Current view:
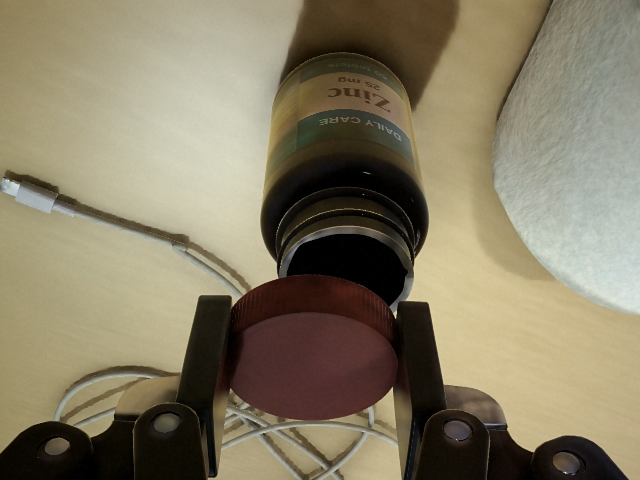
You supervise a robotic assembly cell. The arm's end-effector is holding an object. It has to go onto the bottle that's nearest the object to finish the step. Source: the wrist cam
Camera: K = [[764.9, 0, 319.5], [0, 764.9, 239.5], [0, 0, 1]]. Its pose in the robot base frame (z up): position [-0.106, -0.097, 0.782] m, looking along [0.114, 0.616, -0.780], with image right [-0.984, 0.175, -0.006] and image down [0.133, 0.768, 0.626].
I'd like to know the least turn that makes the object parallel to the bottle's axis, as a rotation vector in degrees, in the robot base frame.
[4, -1, 0]
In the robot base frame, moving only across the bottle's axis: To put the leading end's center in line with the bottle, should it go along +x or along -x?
-x
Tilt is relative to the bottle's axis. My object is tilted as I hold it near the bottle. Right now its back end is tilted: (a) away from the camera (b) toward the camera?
a
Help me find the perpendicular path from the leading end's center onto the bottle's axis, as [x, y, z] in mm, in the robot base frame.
[-8.5, 1.7, 0.0]
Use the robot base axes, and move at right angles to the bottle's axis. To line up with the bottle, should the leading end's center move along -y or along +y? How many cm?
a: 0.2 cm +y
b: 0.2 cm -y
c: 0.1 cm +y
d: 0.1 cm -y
a
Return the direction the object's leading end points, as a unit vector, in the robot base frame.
[-0.01, -0.07, -1.00]
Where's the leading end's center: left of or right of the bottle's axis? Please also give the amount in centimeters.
Left, 0.9 cm
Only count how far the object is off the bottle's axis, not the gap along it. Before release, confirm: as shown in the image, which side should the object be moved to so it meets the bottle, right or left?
Right
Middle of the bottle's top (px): [346, 280]
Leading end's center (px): [311, 334]
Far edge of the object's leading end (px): [312, 386]
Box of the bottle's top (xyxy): [279, 227, 413, 328]
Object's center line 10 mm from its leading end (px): [310, 368]
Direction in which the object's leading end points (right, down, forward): [0.00, -0.68, 0.73]
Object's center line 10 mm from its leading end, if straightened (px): [310, 366]
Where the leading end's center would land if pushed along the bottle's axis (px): [312, 280]
